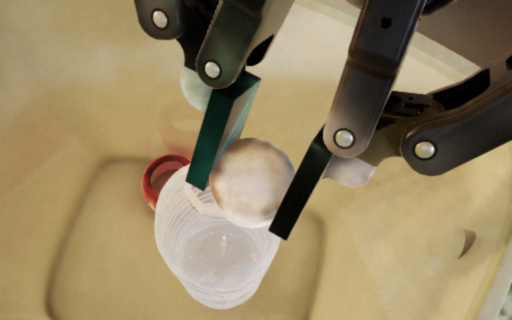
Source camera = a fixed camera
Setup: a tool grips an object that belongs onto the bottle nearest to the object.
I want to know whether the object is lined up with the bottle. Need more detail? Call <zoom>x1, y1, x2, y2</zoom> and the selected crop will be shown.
<zoom>130, 110, 340, 320</zoom>
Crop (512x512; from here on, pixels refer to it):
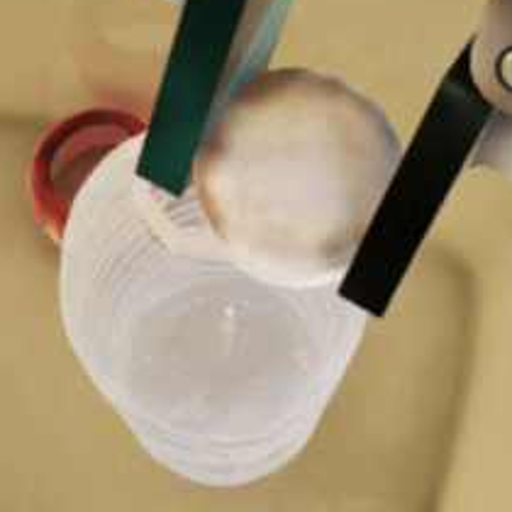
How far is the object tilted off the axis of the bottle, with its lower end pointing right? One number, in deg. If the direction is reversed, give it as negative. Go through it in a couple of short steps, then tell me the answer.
Lower end at [298, 192]
10 mm back along its center line: [298, 170]
If it were straight, that would be at [302, 167]
The difference has a component of 3.5 px left
At about 7.4 px/mm, that's 3.5 / 7.4 = 0.5 mm
Its top leans asin(0.5 / 10) = 3° that way, so its lower end points right
So: 3
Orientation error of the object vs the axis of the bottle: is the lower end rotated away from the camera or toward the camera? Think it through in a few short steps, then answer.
If it were straight, the object would be seen about 20° from end-on
It's seen about 17° from end-on
Its top leans 20 - 17 = 3° toward the camera, so its lower end points away from the camera
So: Away
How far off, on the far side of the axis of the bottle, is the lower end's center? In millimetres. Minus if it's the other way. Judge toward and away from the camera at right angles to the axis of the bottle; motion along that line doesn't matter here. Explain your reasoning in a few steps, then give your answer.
Lower end at [298, 192], bottle at [209, 168]
Gap along the axis ≈ 3.7 mm
Pushed straight on, it lands at [296, 200]
Its miss has a component of 28.1 px toward the camera
Scale that way ≈ 6.38 px/mm
Offset = 28.1 / 6.38 = 4.4 mm
So: -4.4
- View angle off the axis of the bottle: 21°
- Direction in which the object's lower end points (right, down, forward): [-0.02, 0.35, 0.94]
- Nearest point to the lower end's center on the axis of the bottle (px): [208, 159]
